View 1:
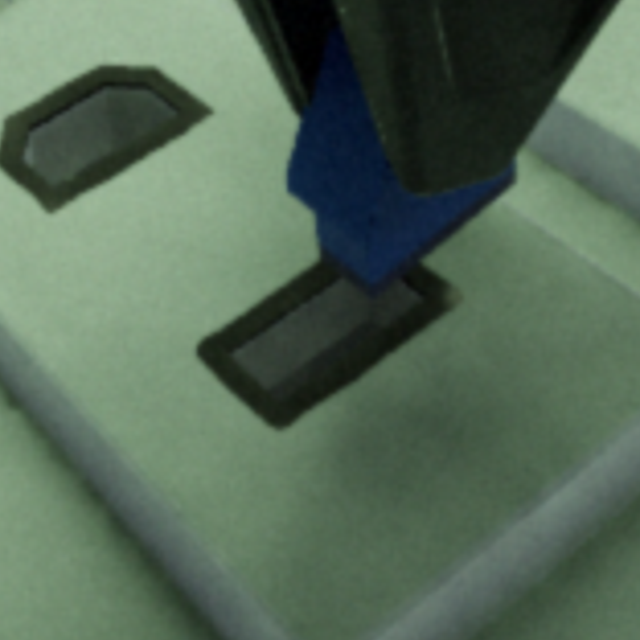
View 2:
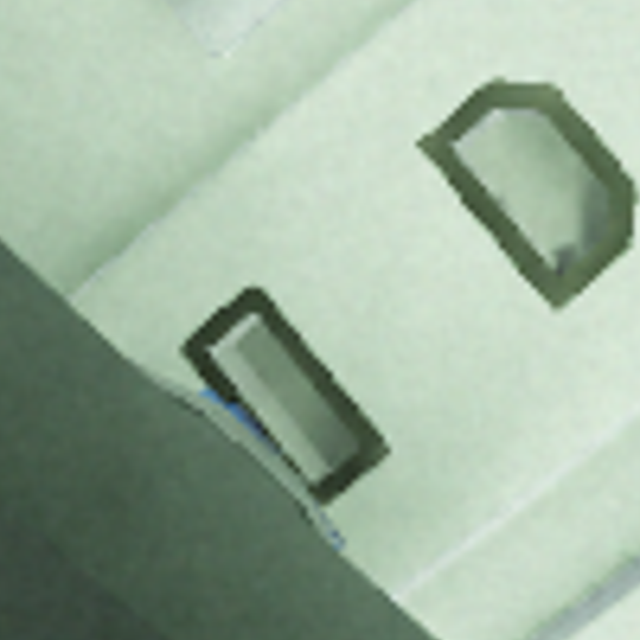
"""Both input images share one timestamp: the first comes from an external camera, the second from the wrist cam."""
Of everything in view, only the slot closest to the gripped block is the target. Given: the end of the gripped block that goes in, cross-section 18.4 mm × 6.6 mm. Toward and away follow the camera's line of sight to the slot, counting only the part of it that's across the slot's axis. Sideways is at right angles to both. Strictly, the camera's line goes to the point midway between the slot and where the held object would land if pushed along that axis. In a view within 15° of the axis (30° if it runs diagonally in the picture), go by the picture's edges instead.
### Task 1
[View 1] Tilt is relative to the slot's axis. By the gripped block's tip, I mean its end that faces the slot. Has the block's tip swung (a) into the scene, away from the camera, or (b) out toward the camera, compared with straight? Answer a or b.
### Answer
a
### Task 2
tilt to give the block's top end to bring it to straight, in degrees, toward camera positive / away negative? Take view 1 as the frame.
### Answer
-5°
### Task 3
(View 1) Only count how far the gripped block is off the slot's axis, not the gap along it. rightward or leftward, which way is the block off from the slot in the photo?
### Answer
rightward
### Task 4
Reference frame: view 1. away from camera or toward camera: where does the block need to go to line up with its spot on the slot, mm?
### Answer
toward camera, 3.0 mm
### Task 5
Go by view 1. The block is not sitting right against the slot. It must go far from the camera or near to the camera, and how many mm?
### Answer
Near to the camera, by 3.0 mm.
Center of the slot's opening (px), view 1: (327, 323)
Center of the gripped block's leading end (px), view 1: (417, 219)
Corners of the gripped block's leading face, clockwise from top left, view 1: (318, 256), (459, 145), (516, 183), (372, 300)
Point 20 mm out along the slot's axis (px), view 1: (328, 182)
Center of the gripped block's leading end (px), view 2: (270, 492)
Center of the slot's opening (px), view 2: (282, 399)
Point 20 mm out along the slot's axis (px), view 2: (232, 424)
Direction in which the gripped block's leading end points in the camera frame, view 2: [0.34, 0.09, 0.94]
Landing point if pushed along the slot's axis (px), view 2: (299, 472)
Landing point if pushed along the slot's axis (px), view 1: (411, 307)
